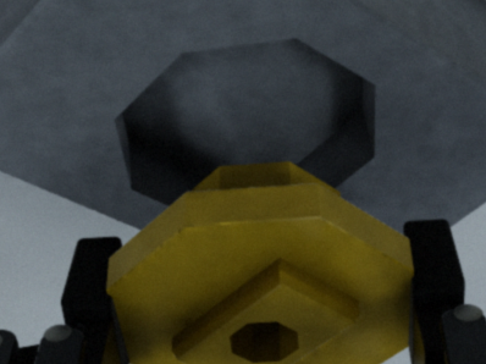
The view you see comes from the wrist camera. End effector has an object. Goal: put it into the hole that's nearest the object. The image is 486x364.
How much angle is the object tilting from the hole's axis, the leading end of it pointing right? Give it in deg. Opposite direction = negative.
5
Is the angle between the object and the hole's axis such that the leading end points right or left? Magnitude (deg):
5 degrees right
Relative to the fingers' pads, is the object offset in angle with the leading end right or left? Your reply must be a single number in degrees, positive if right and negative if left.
-1
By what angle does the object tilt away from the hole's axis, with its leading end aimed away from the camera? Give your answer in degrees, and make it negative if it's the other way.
4
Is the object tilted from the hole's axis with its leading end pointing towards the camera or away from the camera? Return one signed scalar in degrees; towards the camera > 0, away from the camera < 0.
-4
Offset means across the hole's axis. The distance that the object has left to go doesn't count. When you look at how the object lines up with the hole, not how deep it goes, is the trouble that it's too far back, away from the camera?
Yes
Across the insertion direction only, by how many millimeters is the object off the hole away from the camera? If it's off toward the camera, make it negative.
+2.5 mm
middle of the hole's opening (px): (249, 139)
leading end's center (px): (260, 218)
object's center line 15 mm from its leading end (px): (262, 286)
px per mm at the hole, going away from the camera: 3.7
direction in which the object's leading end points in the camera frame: [-0.02, -0.75, 0.66]
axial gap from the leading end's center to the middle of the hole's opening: 16.7 mm
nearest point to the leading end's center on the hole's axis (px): (259, 209)
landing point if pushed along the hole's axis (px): (250, 148)
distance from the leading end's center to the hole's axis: 2.5 mm
